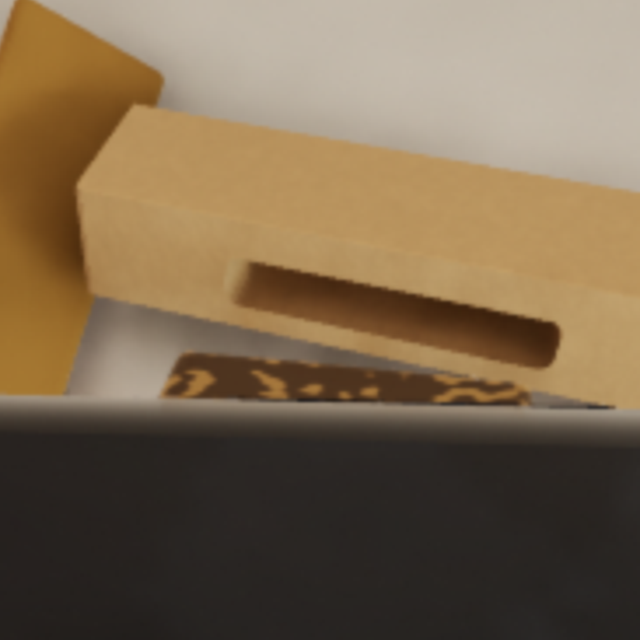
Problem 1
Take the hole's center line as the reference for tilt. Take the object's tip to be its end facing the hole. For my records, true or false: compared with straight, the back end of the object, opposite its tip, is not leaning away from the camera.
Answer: True
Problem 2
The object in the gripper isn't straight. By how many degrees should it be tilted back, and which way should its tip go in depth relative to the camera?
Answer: 12°, tip toward the camera
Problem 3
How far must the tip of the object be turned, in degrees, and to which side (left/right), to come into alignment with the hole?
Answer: 4 degrees, right
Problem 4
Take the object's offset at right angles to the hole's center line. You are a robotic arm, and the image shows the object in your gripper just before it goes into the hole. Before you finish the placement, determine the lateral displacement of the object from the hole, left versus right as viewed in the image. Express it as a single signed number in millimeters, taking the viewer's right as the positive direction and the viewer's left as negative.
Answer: -1.7 mm
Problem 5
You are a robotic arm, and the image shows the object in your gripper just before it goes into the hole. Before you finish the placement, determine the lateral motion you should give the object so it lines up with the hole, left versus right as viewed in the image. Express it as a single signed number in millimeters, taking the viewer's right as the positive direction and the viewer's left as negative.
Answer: +1.7 mm
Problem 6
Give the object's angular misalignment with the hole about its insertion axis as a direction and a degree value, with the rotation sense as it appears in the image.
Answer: anticlockwise 4 deg
